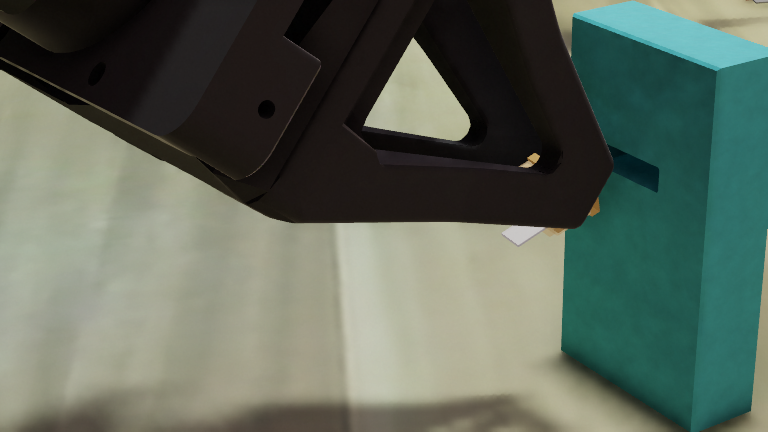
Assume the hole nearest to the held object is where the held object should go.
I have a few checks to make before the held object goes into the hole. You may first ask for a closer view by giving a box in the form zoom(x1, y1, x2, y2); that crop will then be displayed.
zoom(400, 60, 700, 360)
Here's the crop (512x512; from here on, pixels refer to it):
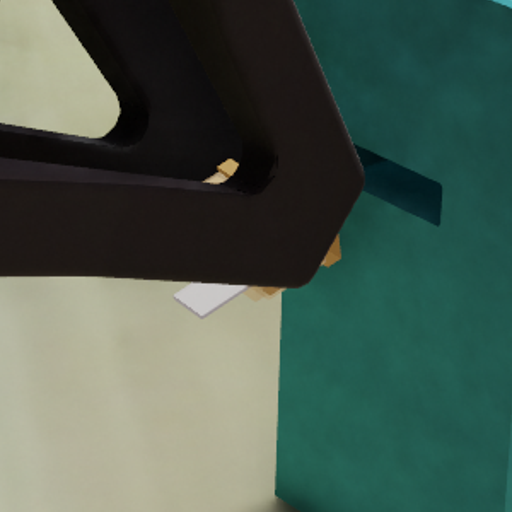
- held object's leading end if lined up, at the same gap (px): [279, 209]
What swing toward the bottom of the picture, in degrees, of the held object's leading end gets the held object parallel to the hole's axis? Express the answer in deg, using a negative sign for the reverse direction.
+16
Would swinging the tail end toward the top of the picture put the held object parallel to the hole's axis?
yes
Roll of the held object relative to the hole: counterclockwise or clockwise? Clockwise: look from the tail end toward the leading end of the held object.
clockwise
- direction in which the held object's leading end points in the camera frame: [0.79, -0.50, 0.36]
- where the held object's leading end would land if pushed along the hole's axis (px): [390, 178]
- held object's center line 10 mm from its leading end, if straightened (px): [212, 227]
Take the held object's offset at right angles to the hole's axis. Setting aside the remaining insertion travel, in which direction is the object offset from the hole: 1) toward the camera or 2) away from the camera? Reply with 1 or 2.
1
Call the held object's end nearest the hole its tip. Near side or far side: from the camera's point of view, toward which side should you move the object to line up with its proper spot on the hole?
Far side
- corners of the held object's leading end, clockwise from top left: [228, 157], [339, 229], [342, 259], [232, 186]
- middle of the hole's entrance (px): [384, 179]
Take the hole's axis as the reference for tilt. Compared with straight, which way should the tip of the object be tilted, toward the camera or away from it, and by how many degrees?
Away from the camera, 7°
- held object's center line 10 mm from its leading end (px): [216, 252]
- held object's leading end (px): [284, 207]
